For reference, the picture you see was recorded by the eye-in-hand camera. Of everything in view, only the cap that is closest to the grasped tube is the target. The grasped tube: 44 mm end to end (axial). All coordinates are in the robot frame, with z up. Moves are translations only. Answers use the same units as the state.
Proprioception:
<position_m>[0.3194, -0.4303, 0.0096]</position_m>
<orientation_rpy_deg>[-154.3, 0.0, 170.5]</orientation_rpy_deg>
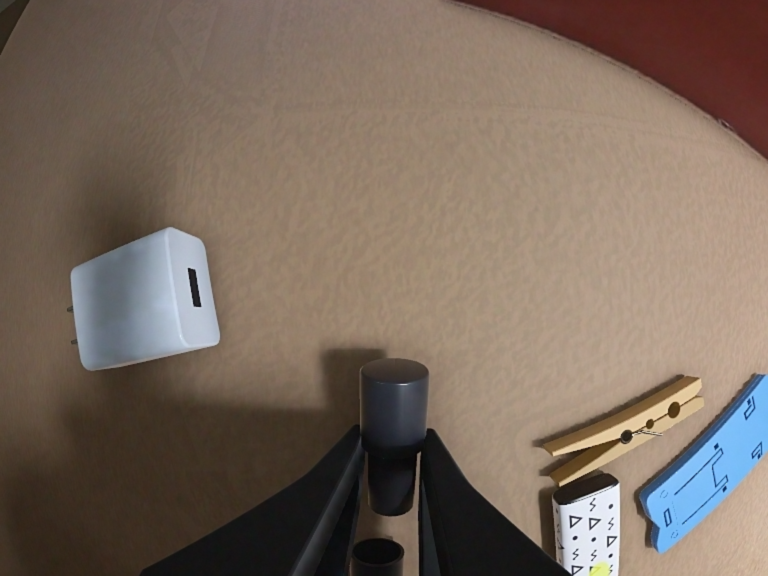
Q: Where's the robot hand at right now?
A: [0.3194, -0.4303, 0.0096]

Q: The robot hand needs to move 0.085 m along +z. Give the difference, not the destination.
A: [0.0000, 0.0000, 0.0850]
